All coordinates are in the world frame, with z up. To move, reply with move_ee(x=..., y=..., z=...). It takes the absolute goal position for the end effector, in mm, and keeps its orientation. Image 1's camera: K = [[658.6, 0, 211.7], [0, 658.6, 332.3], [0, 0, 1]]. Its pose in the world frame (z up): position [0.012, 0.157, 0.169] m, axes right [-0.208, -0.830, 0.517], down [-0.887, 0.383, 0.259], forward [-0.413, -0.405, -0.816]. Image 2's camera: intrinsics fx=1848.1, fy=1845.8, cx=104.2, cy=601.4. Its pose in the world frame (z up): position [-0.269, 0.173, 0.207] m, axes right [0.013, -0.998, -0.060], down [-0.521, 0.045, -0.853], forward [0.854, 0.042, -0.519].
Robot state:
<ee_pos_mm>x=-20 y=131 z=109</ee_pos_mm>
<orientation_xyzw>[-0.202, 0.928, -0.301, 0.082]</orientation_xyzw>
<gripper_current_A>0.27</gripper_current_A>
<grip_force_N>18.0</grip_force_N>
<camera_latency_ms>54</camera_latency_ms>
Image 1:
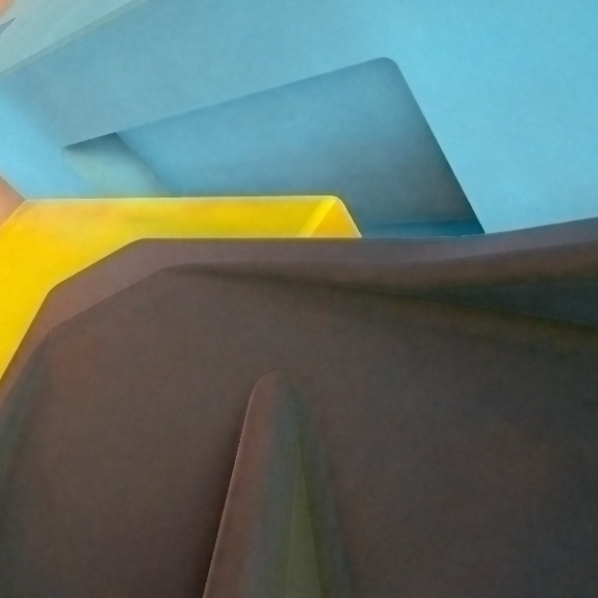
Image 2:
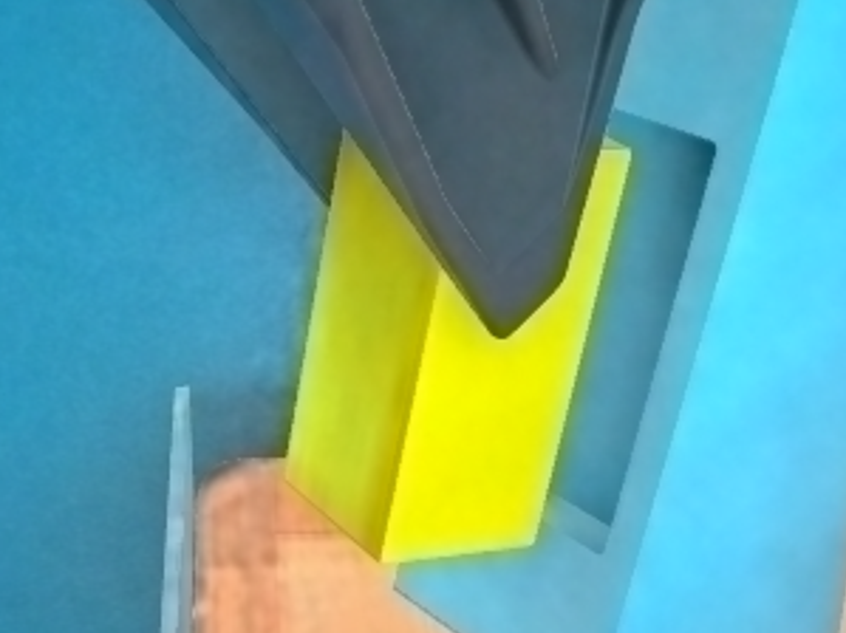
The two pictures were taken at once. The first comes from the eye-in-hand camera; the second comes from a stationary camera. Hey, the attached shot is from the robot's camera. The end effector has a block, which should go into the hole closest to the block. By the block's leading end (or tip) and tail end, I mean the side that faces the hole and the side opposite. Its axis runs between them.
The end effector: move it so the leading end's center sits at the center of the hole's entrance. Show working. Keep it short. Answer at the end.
Now at x=-20 y=131 z=109
Move by x=6 y=-10 z=-4
x: -20 + 6 = -14
y: 131 - 10 = 121
z: 109 - 4 = 105
So: move_ee(x=-14, y=121, z=105)
